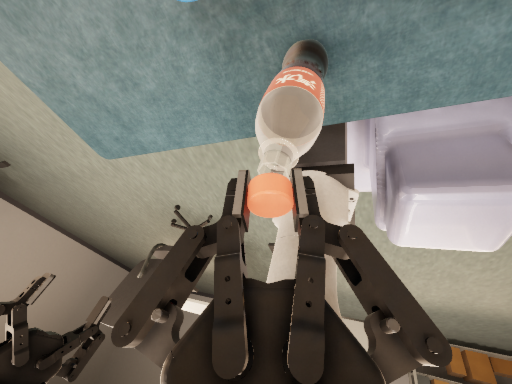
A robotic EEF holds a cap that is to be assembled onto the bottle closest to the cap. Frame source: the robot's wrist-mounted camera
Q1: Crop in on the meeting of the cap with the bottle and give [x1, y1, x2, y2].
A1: [220, 120, 320, 220]
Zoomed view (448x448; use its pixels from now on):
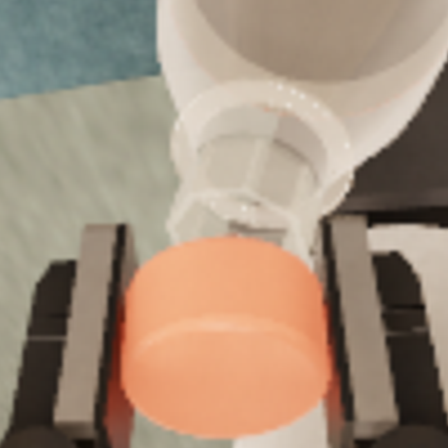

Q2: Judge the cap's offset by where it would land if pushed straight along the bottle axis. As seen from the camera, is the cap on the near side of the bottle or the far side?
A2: near

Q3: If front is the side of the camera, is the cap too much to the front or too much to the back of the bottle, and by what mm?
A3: Too much to the front, 3.8 mm.

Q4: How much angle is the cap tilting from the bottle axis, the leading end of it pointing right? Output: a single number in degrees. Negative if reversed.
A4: -14

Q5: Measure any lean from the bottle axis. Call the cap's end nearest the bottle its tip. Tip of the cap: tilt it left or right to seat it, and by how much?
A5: Right by 14°

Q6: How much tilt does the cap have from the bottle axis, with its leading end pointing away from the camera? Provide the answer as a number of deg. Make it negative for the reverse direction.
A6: 0

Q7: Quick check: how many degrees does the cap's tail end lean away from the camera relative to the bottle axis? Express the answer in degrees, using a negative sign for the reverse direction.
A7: 0

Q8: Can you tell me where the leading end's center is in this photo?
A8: [223, 297]

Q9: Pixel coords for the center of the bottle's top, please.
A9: [236, 241]

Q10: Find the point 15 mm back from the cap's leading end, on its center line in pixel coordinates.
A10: [225, 379]

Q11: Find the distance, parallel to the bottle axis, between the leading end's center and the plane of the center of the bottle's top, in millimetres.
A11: 15.6 mm

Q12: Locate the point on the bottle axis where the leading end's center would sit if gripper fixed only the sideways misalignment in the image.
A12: [214, 311]

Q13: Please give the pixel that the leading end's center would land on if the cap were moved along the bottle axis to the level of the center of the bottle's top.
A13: [245, 227]
